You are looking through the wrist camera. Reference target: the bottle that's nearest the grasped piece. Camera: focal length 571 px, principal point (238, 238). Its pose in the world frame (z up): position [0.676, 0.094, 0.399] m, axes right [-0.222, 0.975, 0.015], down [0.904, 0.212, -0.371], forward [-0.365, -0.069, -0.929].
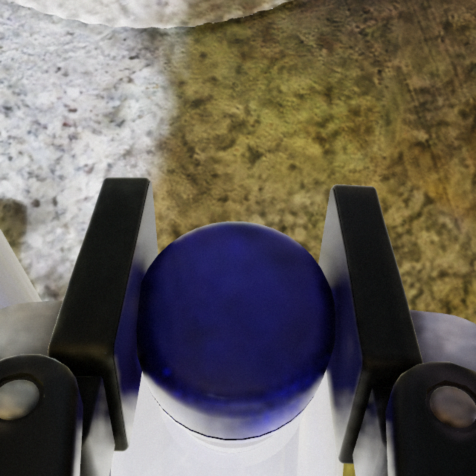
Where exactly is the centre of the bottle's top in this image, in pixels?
(232, 372)
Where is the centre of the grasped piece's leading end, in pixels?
(233, 349)
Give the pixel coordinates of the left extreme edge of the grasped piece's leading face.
(143, 349)
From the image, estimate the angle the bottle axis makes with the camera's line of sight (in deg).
9
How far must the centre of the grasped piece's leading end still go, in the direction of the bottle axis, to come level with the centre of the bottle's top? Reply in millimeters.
Hard to tell from nearly end-on: about 0 to 11 mm. A look from the side would help.
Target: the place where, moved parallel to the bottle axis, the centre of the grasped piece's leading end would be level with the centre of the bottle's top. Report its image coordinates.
(233, 358)
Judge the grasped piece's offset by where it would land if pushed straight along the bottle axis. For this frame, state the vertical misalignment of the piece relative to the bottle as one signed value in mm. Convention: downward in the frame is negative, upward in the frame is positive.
+2.5 mm
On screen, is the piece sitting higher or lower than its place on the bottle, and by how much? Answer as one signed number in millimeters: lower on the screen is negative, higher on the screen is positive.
+2.5 mm
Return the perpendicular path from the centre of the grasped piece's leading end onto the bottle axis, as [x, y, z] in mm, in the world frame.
[2.5, 0.5, 0.0]
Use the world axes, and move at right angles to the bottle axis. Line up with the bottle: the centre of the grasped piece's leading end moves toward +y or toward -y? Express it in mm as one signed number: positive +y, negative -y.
+0.5
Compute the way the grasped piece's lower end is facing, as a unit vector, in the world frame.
[0.13, 0.03, -0.99]
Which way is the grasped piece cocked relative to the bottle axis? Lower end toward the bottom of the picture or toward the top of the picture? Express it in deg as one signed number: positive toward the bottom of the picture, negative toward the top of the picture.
+8
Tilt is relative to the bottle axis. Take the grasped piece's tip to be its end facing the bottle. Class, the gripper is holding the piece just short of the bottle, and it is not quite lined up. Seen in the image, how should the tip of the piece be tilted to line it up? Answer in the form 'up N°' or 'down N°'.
up 8°
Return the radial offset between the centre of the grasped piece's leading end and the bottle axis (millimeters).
2.5
